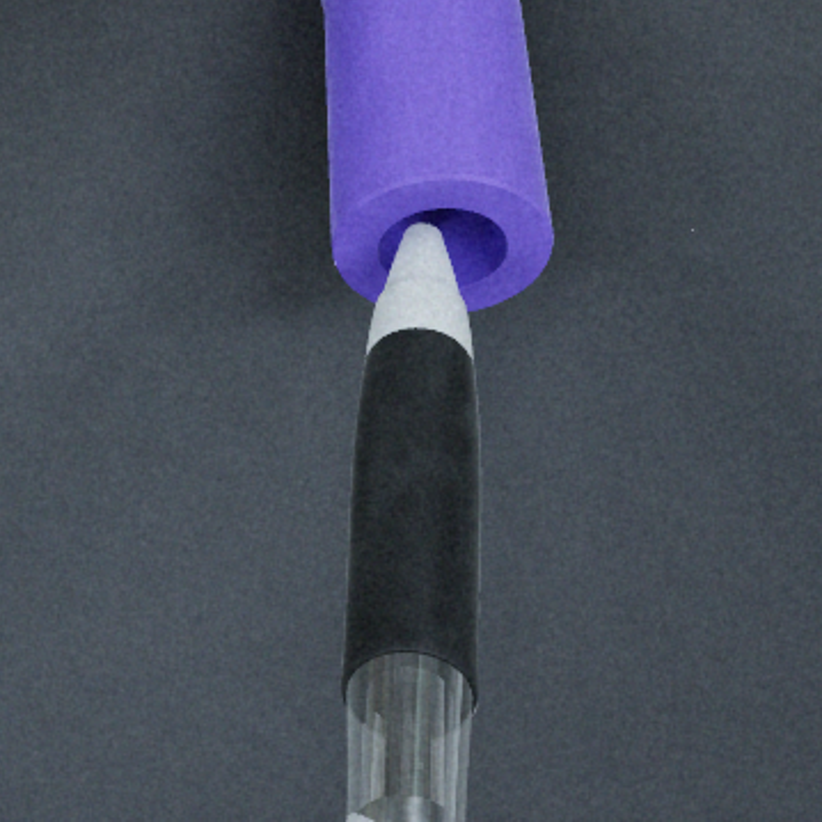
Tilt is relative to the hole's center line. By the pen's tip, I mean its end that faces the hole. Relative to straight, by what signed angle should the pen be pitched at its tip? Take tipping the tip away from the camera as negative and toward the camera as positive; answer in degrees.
+12°
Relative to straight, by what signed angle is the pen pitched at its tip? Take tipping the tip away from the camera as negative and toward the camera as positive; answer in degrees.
-12°
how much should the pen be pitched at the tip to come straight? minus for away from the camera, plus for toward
+12°
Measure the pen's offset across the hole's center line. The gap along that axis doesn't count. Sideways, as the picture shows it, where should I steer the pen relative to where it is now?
Further right
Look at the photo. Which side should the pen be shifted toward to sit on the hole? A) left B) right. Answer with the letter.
B
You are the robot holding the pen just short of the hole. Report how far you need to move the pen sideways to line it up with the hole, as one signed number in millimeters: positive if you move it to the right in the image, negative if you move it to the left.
+2.0 mm
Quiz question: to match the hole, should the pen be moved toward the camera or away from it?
Away from it
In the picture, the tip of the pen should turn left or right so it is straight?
left
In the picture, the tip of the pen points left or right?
right
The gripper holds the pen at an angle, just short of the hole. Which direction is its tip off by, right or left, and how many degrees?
Right, 4 degrees
